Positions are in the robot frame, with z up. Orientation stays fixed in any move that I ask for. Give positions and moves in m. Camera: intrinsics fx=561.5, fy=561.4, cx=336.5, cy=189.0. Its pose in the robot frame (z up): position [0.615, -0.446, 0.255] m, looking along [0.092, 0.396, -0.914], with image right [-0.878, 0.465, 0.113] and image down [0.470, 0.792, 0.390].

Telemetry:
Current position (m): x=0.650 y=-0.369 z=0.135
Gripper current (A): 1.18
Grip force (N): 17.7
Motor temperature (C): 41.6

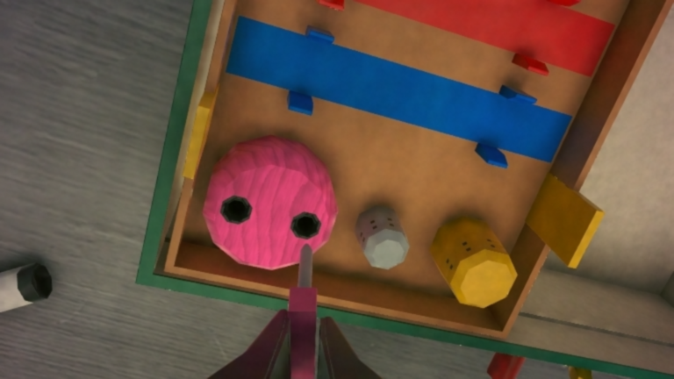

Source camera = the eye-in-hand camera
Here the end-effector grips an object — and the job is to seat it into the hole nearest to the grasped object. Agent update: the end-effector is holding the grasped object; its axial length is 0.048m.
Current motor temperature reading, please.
41.6 C
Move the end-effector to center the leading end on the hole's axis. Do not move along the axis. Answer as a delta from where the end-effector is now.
x=-0.001 y=-0.002 z=0.000
